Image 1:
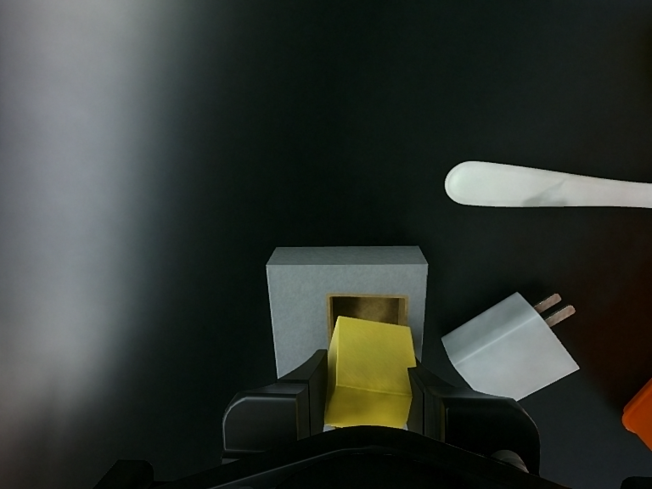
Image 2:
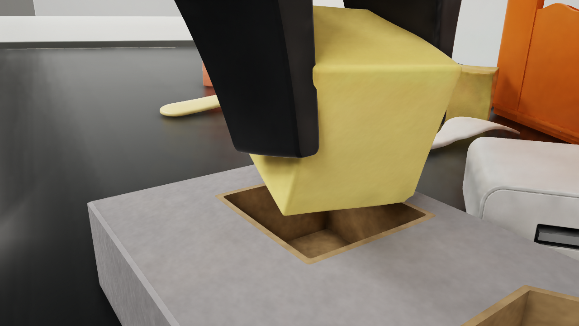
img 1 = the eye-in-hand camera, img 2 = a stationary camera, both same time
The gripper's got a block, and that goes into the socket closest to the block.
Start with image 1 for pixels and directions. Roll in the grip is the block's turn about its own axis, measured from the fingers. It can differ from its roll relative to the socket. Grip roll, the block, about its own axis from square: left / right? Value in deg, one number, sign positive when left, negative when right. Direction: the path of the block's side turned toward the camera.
-13
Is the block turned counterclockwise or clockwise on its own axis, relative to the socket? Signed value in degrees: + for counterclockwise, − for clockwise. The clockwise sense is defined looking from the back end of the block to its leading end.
-12
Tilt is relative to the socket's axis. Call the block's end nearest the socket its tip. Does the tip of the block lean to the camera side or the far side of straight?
It leans to the camera side, by 18°.
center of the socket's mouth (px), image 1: (367, 329)
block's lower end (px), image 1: (366, 343)
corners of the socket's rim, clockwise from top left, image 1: (329, 296), (405, 296), (402, 361), (331, 359)
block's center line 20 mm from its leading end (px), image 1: (367, 380)
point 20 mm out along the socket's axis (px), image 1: (369, 354)
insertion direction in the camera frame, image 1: [0.07, -0.35, 0.94]
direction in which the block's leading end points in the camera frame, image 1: [0.06, -0.61, 0.79]
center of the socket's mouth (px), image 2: (321, 205)
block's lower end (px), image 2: (319, 165)
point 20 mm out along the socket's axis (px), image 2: (324, 133)
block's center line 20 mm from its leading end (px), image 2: (339, 95)
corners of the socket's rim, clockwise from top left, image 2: (222, 196), (328, 168), (427, 214), (310, 261)
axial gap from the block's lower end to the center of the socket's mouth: 11.6 mm
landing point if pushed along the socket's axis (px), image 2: (318, 205)
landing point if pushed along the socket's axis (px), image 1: (365, 329)
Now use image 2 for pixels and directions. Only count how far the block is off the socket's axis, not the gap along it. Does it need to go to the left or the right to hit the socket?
right
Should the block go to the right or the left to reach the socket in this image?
The right
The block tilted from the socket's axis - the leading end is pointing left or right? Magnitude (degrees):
left, 11°
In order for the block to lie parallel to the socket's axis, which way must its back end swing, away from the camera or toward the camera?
away
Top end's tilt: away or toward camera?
toward
